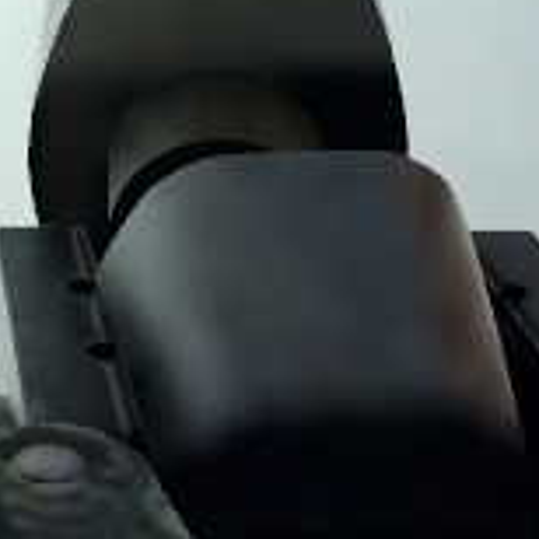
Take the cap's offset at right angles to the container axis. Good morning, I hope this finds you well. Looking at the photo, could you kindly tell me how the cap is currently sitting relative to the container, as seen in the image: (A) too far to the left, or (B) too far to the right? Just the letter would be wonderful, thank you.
B

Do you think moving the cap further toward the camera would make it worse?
No

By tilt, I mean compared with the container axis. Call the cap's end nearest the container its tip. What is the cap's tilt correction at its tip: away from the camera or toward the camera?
The tip needs 17° away from the camera.

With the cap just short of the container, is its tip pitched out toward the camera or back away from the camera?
Out toward the camera

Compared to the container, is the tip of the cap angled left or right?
Left.
